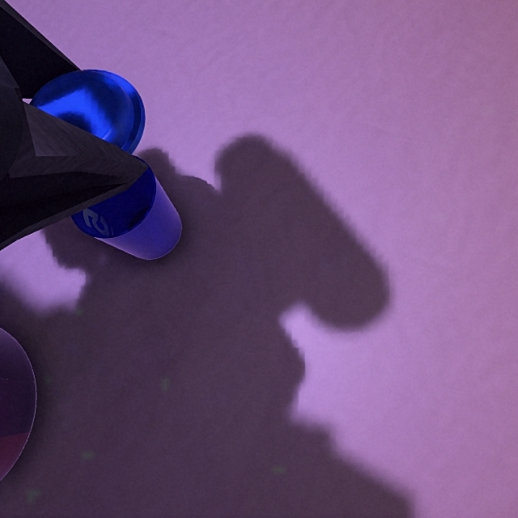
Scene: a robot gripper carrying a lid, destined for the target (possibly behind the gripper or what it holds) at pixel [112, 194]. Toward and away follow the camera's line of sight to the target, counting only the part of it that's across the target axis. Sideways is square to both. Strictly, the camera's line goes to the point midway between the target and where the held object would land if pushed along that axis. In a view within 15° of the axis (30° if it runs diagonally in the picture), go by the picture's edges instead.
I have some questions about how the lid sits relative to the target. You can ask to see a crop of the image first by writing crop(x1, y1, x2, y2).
crop(0, 30, 230, 260)
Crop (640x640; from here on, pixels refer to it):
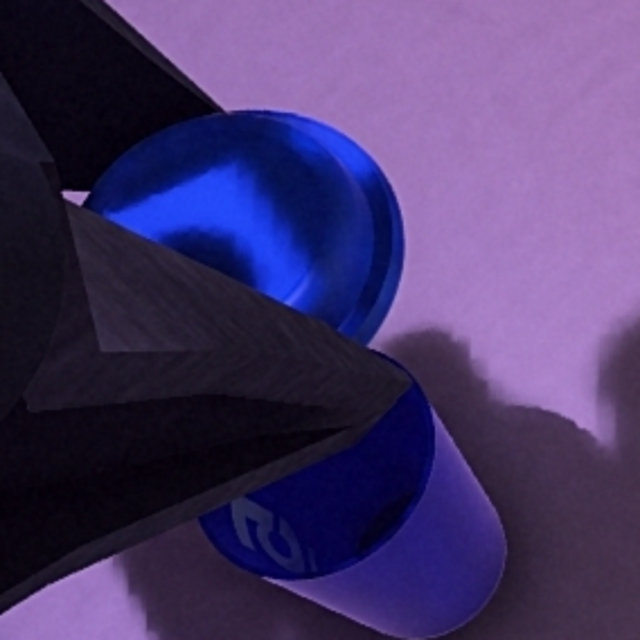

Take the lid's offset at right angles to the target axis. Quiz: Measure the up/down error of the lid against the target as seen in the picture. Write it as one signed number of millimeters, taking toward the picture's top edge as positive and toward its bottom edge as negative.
+9.2 mm

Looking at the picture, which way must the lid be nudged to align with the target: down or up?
Down

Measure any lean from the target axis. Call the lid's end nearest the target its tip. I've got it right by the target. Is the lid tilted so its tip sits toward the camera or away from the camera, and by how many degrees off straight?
Tip away from the camera, 4°

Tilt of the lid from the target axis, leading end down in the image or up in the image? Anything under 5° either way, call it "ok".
ok

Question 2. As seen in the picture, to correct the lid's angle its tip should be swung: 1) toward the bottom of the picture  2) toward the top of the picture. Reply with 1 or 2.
2

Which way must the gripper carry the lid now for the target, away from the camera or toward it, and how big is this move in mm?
Toward the camera, 10.9 mm.

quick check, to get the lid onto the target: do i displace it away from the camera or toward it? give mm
toward the camera, 10.9 mm
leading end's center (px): (236, 270)
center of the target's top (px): (311, 458)
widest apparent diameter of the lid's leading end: 355 px
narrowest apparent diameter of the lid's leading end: 290 px
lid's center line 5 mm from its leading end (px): (214, 243)
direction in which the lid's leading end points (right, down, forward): [0.08, 0.28, 0.96]
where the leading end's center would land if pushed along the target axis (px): (313, 352)
